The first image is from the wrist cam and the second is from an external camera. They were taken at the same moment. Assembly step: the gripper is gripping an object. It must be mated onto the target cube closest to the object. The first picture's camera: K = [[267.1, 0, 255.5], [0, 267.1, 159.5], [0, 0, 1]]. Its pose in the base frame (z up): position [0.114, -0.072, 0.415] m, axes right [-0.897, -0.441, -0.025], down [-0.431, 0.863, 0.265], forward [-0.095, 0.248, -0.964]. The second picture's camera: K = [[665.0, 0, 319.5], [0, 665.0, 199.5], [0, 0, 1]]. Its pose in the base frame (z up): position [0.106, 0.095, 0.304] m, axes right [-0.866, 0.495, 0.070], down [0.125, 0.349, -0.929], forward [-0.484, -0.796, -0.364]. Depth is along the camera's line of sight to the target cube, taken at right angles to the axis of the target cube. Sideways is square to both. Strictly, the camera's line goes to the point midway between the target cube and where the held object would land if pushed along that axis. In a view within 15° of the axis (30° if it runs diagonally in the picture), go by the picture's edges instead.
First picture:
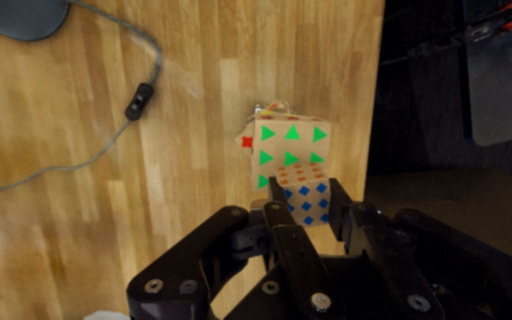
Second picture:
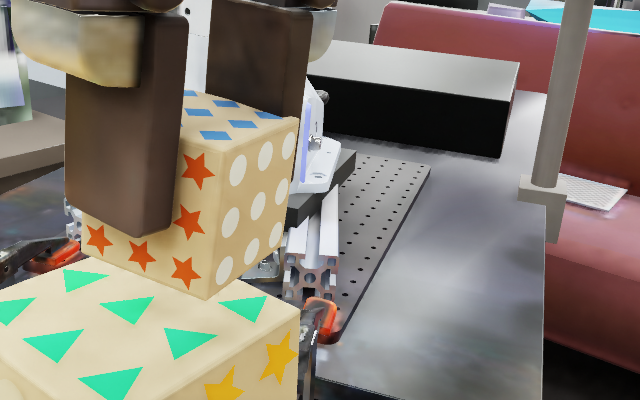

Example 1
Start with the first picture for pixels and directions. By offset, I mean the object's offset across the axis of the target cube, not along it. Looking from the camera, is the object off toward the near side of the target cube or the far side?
Far side
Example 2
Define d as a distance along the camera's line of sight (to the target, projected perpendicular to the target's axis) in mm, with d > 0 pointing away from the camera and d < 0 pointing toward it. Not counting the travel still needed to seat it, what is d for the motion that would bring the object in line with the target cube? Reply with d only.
-14.2
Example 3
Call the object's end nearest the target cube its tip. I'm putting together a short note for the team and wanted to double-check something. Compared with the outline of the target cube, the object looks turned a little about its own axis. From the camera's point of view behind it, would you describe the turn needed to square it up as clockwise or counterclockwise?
Clockwise
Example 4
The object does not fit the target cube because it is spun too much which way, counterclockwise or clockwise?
counterclockwise
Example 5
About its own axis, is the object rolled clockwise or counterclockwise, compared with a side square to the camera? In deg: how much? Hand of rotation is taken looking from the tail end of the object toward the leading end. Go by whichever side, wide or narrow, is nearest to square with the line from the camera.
Clockwise, 12°
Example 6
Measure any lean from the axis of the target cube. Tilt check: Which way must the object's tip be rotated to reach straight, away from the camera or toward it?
The tip must be rotated 4° away from the camera.
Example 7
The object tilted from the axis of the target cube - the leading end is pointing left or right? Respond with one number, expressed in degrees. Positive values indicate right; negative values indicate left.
0
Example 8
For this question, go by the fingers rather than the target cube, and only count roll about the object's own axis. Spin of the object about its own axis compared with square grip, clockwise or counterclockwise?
Counterclockwise
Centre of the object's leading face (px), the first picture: [298, 184]
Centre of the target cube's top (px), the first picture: [290, 158]
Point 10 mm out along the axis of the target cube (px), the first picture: [291, 162]
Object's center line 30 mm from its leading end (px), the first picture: [306, 205]
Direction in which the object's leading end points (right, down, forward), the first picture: [-0.01, -0.33, 0.94]
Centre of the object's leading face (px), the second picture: [186, 250]
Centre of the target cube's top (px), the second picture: [128, 306]
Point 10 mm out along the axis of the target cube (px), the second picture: [126, 266]
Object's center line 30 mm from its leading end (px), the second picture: [197, 112]
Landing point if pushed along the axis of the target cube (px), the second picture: [186, 319]
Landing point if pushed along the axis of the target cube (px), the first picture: [295, 176]
